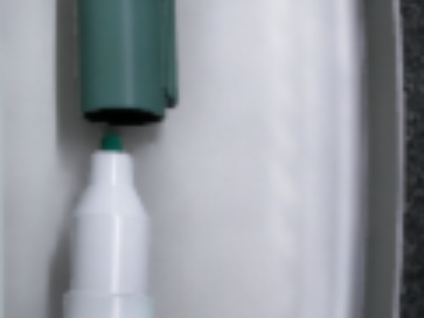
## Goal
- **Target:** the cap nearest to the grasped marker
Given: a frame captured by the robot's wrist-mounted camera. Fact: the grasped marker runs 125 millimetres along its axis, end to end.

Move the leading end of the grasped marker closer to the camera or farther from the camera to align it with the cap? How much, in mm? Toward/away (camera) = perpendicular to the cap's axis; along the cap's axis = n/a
Hard to tell from this view: probably between 1.0 mm closer and 11.0 mm farther. I'd look again from closer, or from another side.
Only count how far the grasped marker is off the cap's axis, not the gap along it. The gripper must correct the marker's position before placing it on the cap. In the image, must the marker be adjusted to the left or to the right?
To the right
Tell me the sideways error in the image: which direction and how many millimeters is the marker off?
Left, 1.9 mm
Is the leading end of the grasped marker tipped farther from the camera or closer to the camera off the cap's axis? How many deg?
0°
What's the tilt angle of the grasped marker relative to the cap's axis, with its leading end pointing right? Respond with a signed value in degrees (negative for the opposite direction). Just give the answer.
1
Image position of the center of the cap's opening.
[121, 116]
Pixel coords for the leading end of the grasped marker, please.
[111, 134]
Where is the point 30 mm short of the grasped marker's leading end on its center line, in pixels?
[108, 295]
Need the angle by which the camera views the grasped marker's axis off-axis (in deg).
77°
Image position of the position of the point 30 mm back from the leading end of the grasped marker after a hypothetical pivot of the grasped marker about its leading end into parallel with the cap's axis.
[111, 295]
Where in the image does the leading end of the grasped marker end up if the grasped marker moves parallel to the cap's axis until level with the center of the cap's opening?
[111, 115]
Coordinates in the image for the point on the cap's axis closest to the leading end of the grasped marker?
[122, 135]
